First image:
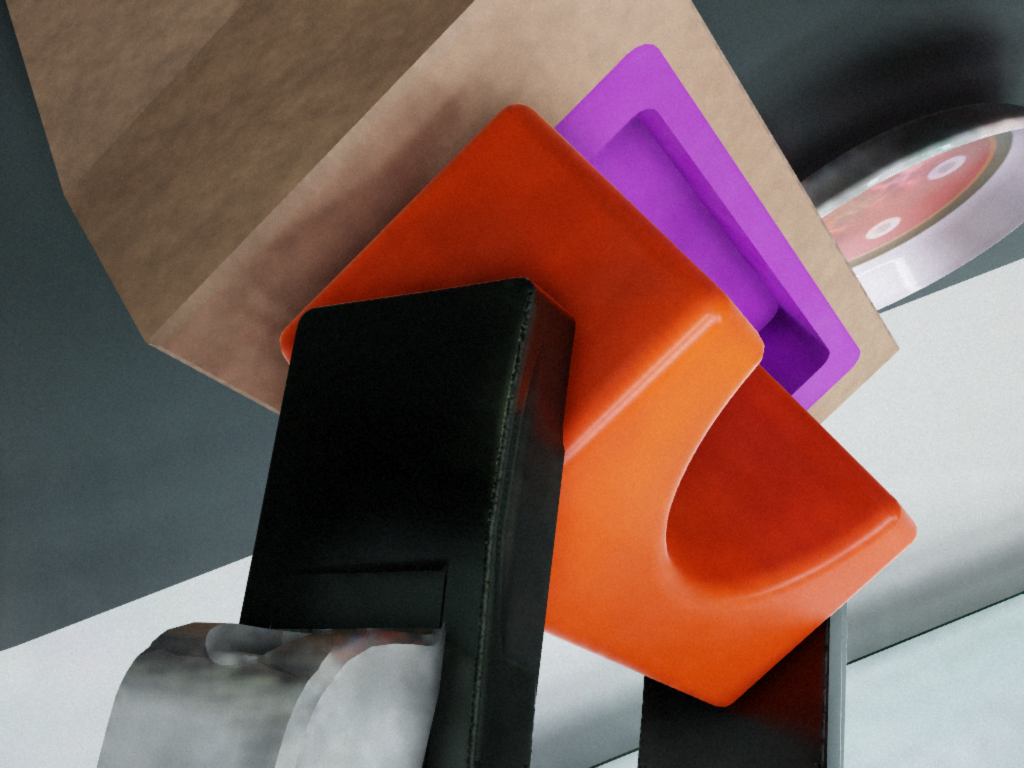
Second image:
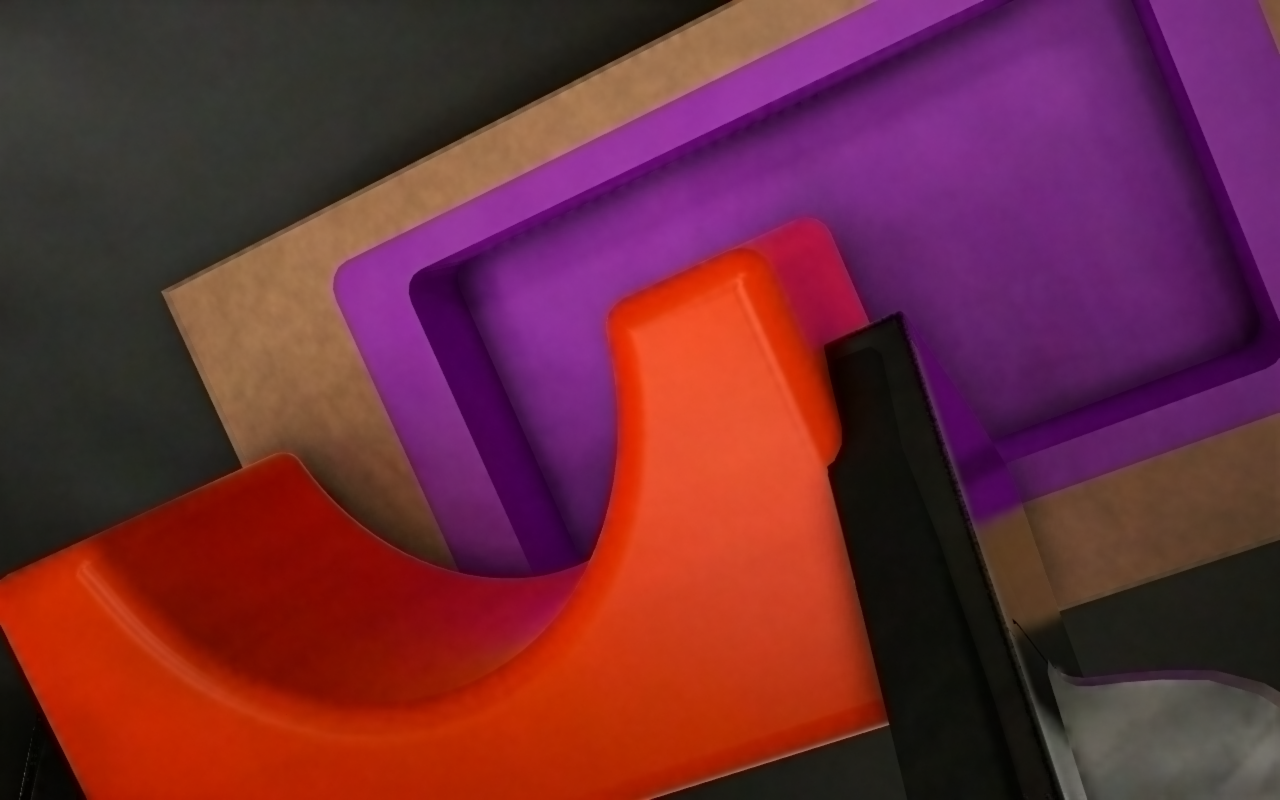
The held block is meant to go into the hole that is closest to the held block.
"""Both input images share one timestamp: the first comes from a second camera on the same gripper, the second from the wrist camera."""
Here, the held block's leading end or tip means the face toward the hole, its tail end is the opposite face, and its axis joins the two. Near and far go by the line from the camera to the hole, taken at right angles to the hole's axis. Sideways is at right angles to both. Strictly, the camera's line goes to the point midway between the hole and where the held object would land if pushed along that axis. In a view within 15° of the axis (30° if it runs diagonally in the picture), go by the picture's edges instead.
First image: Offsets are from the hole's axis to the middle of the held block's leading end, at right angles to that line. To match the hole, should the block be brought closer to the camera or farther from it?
Farther

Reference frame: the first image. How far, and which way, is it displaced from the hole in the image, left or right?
8.3 mm left

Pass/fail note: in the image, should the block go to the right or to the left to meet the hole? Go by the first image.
To the right

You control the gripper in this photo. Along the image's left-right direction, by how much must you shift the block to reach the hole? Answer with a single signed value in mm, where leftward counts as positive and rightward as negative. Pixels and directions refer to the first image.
-8.3 mm
